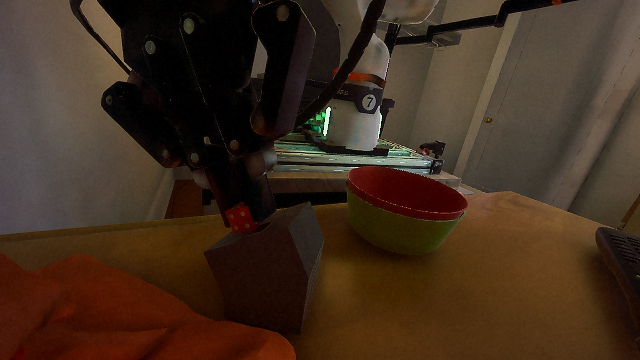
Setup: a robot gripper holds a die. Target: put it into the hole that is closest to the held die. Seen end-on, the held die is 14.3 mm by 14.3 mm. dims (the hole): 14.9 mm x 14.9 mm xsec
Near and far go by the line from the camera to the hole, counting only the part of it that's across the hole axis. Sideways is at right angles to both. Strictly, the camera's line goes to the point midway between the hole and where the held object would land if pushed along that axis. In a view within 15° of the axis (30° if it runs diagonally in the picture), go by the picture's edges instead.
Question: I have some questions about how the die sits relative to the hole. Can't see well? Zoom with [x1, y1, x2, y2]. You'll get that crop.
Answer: [190, 170, 290, 270]
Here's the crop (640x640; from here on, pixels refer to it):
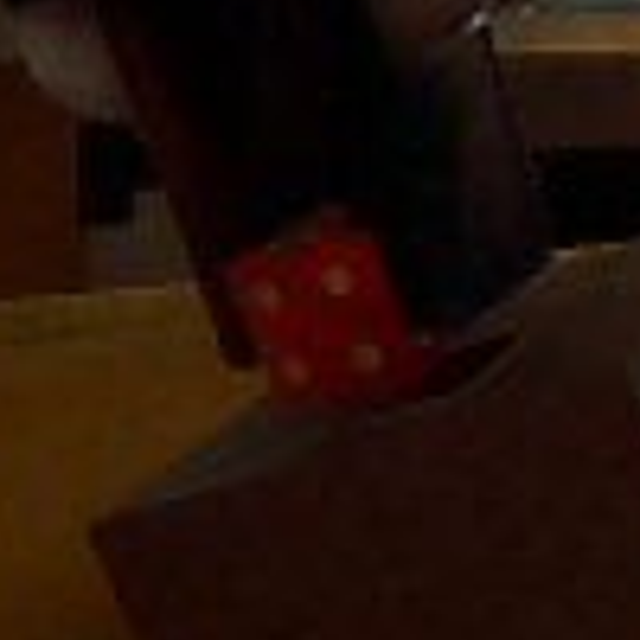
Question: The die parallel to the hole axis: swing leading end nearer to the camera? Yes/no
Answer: yes
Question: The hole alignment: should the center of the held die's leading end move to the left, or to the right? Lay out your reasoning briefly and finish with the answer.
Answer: Leading end at (384, 362), hole at (429, 376)
Gap along the axis ≈ 2.6 mm
Pushed straight in, it lands at (395, 388)
Its miss has a component of 36.4 px to the left
Scale that way ≈ 11.38 px/mm
Offset = 36.4 / 11.38 = 3.2 mm
Final answer: right
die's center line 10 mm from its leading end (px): (346, 265)
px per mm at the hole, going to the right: 11.4
